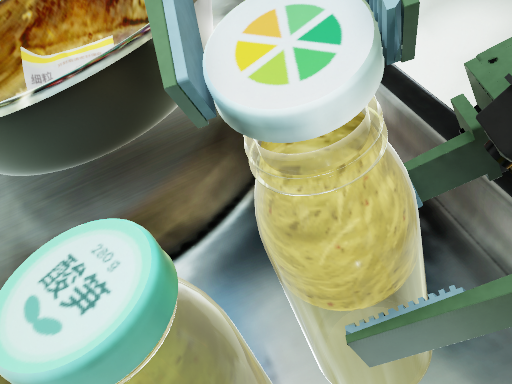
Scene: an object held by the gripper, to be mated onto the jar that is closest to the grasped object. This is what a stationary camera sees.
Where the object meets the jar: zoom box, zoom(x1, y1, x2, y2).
zoom(190, 0, 430, 240)
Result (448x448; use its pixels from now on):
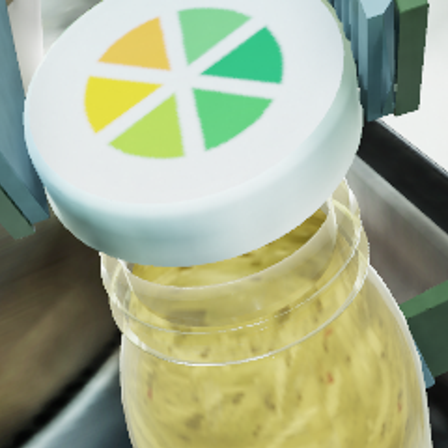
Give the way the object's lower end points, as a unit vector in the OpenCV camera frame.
[0.26, 0.48, 0.84]
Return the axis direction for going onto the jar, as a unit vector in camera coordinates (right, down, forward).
[0.30, 0.69, 0.65]
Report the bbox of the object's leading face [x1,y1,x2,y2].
[43, 20, 362, 270]
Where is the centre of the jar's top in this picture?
(217, 210)
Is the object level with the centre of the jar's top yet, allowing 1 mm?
no
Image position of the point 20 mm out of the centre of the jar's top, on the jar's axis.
(188, 109)
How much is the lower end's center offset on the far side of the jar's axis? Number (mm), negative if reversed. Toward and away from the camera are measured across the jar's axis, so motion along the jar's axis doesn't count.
-0.9
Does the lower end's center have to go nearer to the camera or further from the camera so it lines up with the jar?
further
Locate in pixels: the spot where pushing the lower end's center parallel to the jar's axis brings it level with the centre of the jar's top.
(218, 213)
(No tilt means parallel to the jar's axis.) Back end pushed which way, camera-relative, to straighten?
Away from the camera.
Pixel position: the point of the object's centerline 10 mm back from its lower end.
(183, 90)
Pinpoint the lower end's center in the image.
(196, 135)
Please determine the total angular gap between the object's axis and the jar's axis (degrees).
16 degrees
